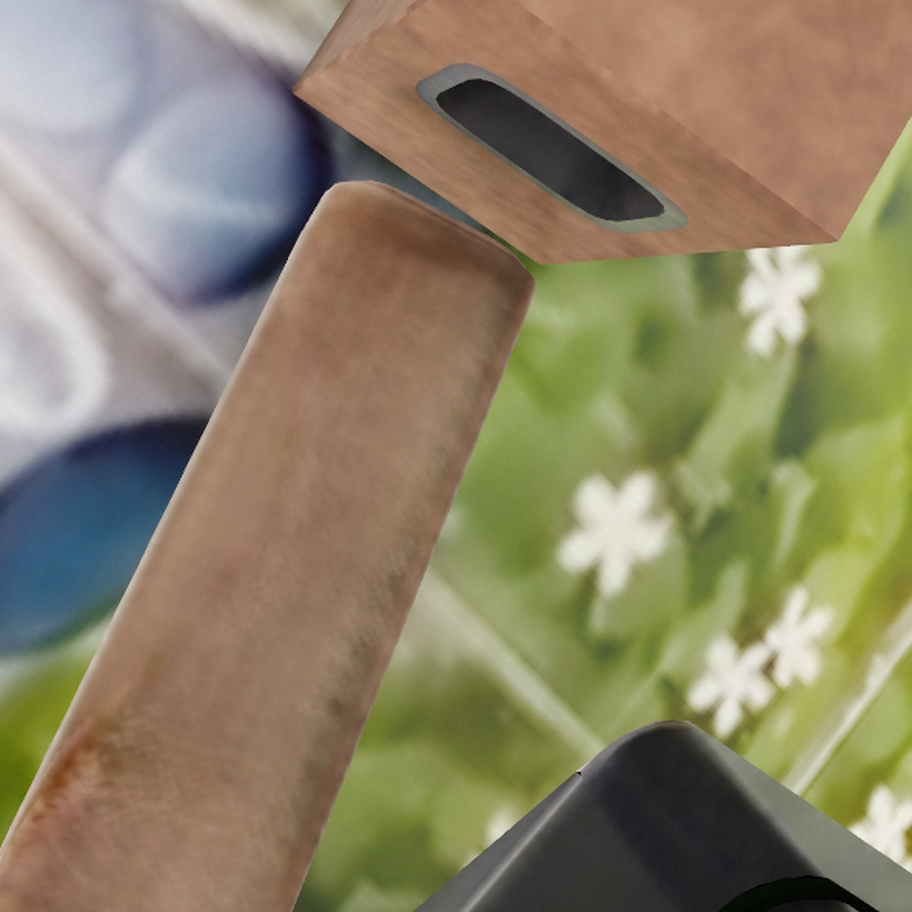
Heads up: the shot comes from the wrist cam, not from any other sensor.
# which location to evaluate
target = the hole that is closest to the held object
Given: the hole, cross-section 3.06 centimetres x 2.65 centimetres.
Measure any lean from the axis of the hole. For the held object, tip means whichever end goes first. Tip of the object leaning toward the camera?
No

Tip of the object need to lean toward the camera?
Yes

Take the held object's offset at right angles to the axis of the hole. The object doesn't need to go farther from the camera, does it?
No, it doesn't.

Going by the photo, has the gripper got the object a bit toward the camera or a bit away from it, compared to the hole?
A bit away from the camera, 4.3 mm.

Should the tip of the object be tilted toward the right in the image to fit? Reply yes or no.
yes

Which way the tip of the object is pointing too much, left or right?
It points too much to the left.

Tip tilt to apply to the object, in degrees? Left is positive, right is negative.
-7°

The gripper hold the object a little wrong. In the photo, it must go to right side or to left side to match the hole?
Right side

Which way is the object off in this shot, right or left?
It's off to the left.

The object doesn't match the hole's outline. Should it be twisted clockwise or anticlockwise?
clockwise

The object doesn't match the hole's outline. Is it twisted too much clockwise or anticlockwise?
anticlockwise
